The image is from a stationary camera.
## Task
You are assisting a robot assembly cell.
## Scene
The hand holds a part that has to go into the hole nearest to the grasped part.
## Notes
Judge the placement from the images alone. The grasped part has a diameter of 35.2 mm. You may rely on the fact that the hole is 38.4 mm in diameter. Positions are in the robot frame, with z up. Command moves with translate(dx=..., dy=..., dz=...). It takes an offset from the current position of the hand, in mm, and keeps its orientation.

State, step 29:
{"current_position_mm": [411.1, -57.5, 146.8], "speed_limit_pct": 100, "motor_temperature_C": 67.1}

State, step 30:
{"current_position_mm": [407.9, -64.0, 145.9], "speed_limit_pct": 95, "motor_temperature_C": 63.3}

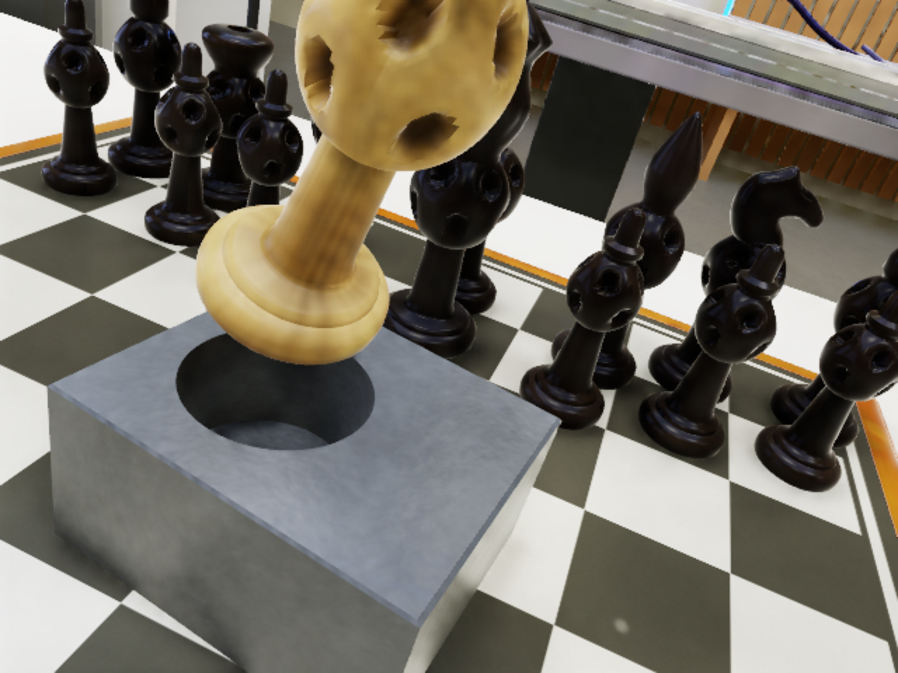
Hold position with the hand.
translate(dx=0.0, dy=0.0, dz=0.0)
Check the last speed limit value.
95%
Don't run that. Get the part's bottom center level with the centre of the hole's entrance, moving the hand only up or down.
translate(dx=0.0, dy=0.0, dz=-20.0)
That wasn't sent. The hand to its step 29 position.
translate(dx=3.2, dy=6.5, dz=0.9)
